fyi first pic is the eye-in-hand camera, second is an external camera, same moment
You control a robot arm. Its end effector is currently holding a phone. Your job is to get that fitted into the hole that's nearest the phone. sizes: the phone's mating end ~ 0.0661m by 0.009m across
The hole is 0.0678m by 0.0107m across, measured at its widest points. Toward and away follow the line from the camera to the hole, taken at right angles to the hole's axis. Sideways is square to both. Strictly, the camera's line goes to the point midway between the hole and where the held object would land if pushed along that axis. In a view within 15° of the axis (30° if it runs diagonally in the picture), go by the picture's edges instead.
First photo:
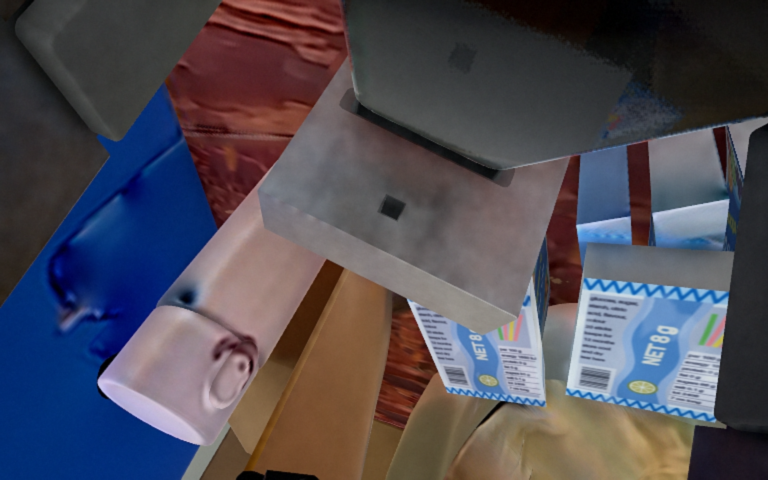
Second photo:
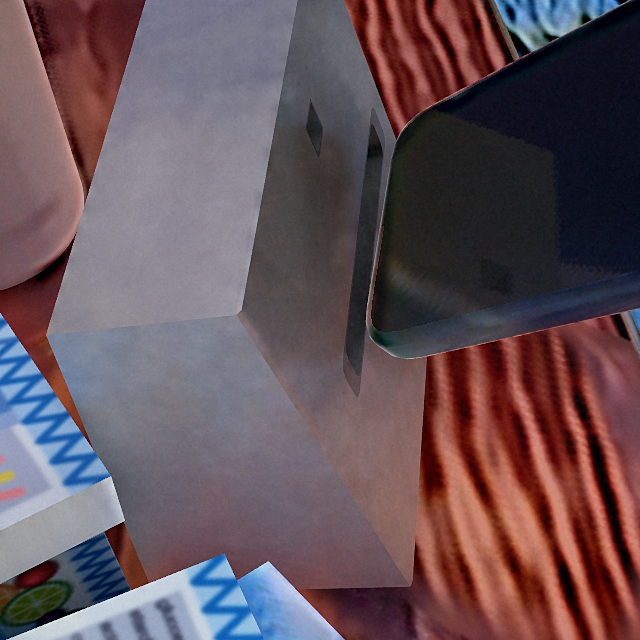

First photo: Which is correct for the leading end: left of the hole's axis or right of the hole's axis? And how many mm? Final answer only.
Right, 0.1 mm
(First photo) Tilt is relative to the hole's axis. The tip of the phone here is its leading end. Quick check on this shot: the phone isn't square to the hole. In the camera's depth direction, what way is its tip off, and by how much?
Away from the camera, 25°
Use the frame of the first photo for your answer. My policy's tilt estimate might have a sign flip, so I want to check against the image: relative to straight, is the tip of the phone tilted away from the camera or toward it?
The tip is tilted away from the camera.
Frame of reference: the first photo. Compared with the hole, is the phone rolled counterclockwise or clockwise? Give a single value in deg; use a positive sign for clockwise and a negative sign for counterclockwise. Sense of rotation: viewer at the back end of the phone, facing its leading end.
-2
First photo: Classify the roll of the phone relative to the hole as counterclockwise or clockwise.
Counterclockwise
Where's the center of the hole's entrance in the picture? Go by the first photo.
(427, 136)
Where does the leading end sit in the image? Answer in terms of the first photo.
(431, 129)
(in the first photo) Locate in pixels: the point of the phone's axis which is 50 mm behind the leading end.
(459, 95)
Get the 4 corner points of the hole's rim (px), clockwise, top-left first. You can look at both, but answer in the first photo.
(359, 91), (505, 163), (497, 182), (348, 109)
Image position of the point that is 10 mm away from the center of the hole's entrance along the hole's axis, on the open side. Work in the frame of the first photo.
(434, 122)
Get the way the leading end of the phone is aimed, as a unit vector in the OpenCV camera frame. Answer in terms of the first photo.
[-0.06, -0.05, 1.00]
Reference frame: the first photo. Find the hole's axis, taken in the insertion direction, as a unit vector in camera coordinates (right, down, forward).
[-0.17, 0.37, 0.92]
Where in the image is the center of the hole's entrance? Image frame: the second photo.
(365, 242)
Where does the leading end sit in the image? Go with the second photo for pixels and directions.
(388, 239)
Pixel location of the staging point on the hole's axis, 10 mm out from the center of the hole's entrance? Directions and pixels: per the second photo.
(408, 236)
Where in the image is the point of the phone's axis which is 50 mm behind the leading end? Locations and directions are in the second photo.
(579, 163)
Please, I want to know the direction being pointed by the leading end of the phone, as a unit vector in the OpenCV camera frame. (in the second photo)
[-0.72, 0.25, 0.65]
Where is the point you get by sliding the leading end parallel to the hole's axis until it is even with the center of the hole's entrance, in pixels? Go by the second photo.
(365, 242)
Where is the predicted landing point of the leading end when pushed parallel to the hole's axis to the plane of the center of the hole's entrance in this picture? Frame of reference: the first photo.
(428, 137)
